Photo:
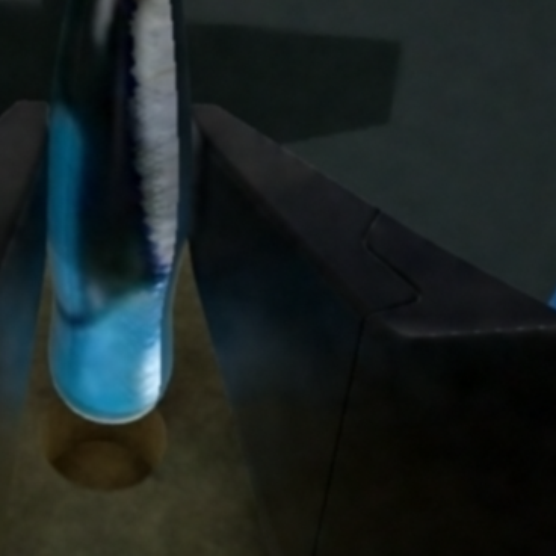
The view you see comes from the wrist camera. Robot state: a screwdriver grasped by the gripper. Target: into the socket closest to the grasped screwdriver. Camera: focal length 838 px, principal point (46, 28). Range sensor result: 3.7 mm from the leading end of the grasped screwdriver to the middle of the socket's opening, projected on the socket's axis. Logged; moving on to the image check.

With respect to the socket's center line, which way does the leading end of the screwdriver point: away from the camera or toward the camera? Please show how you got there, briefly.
Leading end at (108, 390)
50 mm back along its center line: (123, 65)
If it were straight, that would be at (115, 79)
The difference has a component of 14.5 px away from the camera
At about 3.95 px/mm, that's 14.5 / 3.95 = 3.7 mm
Its back end leans asin(3.7 / 50) = 4° that way, so its leading end points toward the camera
Answer: Toward

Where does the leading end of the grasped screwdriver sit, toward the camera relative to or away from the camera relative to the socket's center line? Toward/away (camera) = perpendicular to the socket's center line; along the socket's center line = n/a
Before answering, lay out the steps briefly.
Leading end at (108, 390), socket at (102, 432)
Gap along the axis ≈ 3.7 mm
Pushed straight in, it lands at (108, 409)
Its miss has a component of 22.9 px away from the camera
Scale that way ≈ 5.97 px/mm
Offset = 22.9 / 5.97 = 3.8 mm
Answer: Away

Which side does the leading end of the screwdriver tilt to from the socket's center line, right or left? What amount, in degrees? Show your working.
Leading end at (108, 390)
50 mm back along its center line: (123, 65)
If it were straight, that would be at (115, 79)
The difference has a component of 7.9 px right
At about 8.48 px/mm, that's 7.9 / 8.48 = 0.9 mm
Its back end leans asin(0.9 / 50) = 1° that way, so its leading end points left
Answer: Left, 1°

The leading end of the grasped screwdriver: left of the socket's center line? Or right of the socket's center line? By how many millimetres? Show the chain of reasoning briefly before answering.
Leading end at (108, 390), socket at (102, 432)
Gap along the axis ≈ 3.7 mm
Pushed straight in, it lands at (108, 409)
Its miss has a component of 5.0 px right
Scale that way ≈ 7.1 px/mm
Offset = 5.0 / 7.1 = 0.7 mm
Answer: Right, 0.7 mm
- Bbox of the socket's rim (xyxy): [38, 380, 166, 491]
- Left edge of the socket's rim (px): (38, 428)
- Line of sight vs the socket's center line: 39°
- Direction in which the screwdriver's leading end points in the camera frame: [-0.01, 0.93, 0.36]
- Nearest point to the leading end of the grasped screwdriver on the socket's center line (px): (102, 413)
